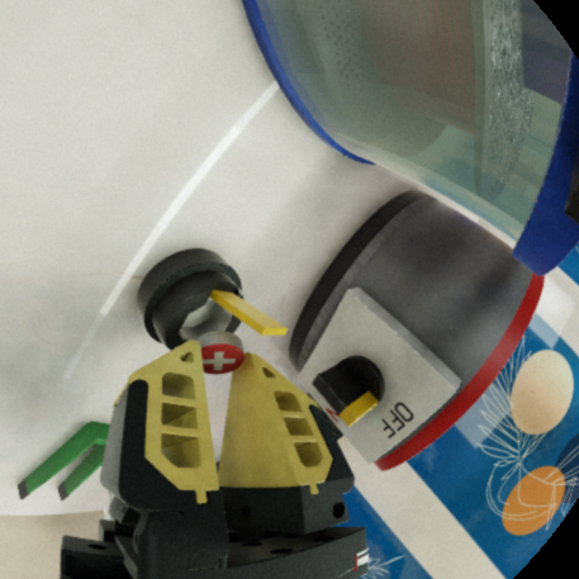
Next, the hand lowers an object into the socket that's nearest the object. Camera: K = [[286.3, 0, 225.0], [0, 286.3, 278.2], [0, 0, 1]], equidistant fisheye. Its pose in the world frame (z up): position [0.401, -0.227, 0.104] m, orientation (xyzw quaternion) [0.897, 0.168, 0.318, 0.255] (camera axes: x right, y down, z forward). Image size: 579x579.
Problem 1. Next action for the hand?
Tilt the object's tail end 23° right and 8° away from the camera, pivoting on its leading end. Then guide it straight in.
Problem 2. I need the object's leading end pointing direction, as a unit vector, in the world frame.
[0.35, 0.21, -0.91]
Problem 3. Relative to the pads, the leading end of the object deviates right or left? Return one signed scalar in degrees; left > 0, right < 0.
0
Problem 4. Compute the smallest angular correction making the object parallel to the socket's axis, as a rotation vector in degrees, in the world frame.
[-13, 21, 0]
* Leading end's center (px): [217, 346]
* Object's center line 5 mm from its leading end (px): [218, 355]
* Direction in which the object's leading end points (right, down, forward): [-0.09, -0.64, 0.76]
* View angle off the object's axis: 54°
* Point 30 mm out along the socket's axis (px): [238, 378]
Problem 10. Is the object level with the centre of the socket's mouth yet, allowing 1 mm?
No
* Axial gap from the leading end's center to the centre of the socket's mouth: 11 mm
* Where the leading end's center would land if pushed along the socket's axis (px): [205, 328]
